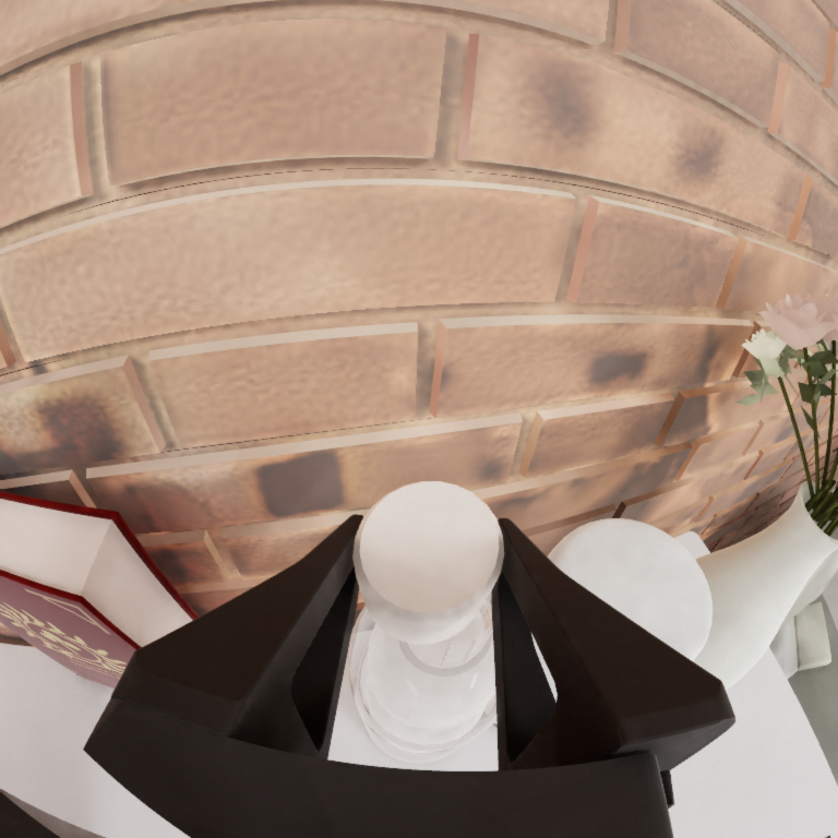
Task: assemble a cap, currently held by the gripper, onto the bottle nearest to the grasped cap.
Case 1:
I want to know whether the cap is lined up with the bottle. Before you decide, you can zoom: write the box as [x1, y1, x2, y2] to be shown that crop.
[300, 450, 610, 760]
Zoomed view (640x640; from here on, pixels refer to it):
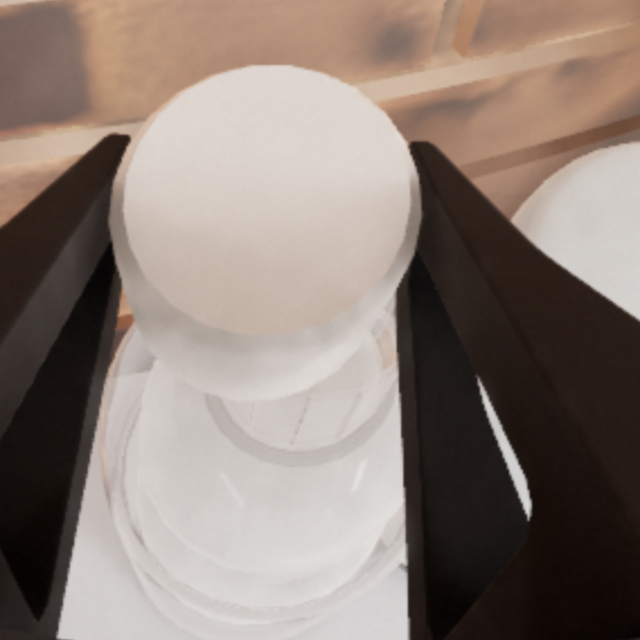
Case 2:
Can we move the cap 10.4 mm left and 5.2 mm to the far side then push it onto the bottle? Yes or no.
No. That move goes the wrong way. Swing the cap's back end 10° to the far side, pivoting on its lower end. Move the cap 10.4 mm right and 5.2 mm to the far side. Then guide it straight on.
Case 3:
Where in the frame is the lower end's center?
(257, 273)
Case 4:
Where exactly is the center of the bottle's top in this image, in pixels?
(319, 311)
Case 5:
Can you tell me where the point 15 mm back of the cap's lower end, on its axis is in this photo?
(261, 237)
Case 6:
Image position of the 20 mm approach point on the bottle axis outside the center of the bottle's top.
(337, 252)
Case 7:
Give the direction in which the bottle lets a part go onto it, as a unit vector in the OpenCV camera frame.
[-0.06, 0.76, 0.64]
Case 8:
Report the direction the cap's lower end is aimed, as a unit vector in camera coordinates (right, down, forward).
[-0.03, 0.64, 0.77]
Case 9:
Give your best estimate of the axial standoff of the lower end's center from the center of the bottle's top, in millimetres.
18.4
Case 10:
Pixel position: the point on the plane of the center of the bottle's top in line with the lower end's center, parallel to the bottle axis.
(249, 324)
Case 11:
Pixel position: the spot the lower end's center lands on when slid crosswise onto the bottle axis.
(335, 258)
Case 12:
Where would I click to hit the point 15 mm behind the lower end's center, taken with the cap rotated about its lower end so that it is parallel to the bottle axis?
(265, 219)
